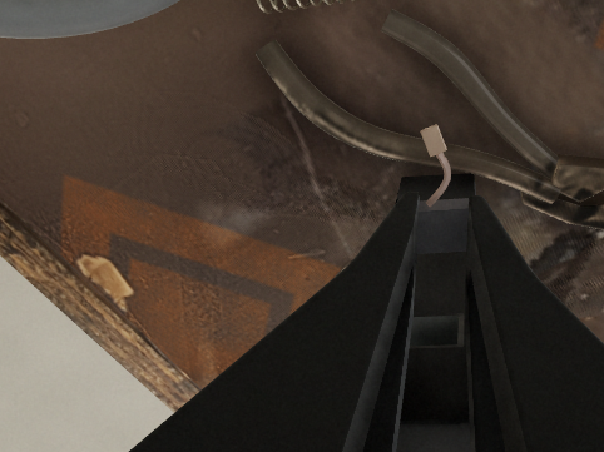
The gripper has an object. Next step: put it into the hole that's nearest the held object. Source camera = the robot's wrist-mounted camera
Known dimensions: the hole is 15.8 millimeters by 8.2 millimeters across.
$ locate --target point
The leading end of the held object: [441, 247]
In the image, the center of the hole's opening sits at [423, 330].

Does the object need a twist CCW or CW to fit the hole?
It needs a 12.1° twist CW.

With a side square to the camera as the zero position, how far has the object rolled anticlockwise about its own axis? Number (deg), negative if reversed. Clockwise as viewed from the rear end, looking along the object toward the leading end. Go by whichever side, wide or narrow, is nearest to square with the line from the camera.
9.3

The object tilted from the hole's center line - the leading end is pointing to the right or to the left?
Left

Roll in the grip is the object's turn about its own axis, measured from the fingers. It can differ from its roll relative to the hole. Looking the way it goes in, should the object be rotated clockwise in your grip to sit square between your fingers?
Yes

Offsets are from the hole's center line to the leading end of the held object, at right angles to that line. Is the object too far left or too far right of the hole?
right

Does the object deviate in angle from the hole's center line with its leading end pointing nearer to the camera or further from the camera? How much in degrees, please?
Nearer, 6.2°
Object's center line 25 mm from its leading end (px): [443, 138]
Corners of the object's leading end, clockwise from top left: [412, 243], [466, 239], [471, 251], [415, 255]
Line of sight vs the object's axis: 59.3°
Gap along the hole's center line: 20.9 mm
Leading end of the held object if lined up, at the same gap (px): [413, 254]
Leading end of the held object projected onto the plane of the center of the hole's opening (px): [450, 323]
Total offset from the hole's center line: 6.3 mm
